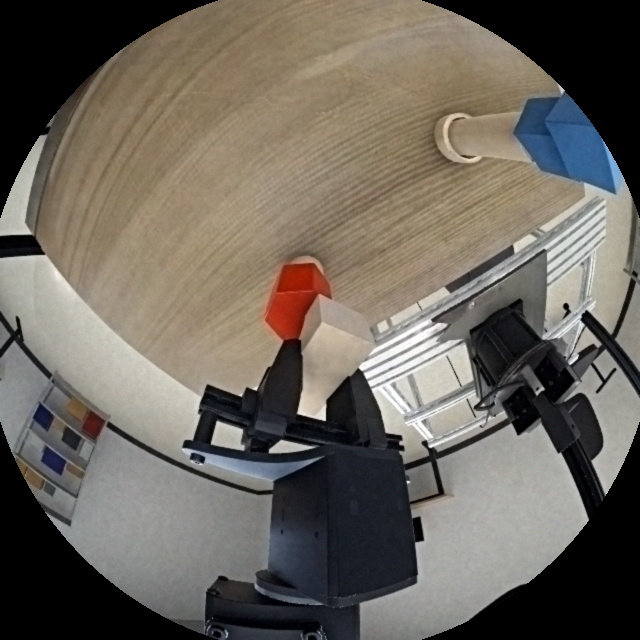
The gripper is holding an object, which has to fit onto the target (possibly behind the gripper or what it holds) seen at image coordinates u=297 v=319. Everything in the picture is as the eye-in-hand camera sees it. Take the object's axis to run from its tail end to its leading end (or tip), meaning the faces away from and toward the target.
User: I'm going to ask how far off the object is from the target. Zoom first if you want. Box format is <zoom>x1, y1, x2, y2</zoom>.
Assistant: <zoom>240, 240, 400, 400</zoom>
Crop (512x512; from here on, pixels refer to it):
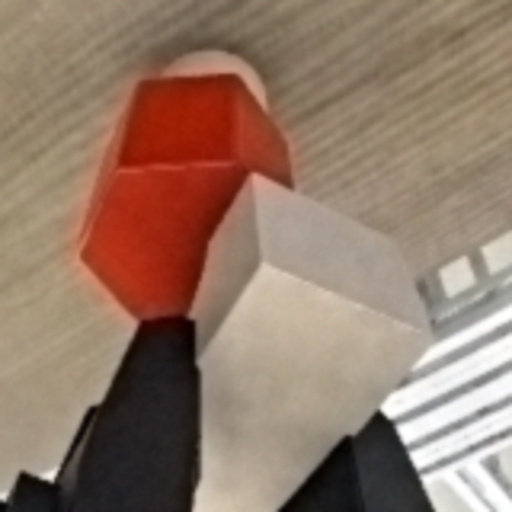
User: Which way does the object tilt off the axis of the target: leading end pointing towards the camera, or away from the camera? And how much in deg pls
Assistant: away, 5°
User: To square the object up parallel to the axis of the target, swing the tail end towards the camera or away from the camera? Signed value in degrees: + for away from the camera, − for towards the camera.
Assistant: 5
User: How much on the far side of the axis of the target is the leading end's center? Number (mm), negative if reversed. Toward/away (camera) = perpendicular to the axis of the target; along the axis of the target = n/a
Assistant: 10
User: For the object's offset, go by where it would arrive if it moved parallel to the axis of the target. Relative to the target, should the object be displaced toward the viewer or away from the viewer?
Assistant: Toward the viewer
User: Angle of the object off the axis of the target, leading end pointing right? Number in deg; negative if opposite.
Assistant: -1
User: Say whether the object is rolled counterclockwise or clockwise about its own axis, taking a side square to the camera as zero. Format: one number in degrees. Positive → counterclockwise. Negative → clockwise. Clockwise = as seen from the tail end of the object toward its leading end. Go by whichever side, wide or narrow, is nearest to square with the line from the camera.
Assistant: -30
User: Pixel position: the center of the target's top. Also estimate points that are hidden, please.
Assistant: x=185, y=253
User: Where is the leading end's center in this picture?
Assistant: x=240, y=336
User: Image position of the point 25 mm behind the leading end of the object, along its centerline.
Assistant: x=245, y=431
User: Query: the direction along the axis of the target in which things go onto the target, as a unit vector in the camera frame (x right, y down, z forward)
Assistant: [-0.02, -0.60, 0.80]
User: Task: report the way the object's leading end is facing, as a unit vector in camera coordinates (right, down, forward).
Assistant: [-0.05, -0.54, 0.84]
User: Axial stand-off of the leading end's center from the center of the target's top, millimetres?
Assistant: 12 mm
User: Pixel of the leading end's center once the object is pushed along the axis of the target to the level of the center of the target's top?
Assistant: x=240, y=295
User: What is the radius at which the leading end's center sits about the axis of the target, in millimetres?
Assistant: 15 mm
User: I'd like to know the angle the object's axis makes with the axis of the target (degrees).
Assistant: 5°
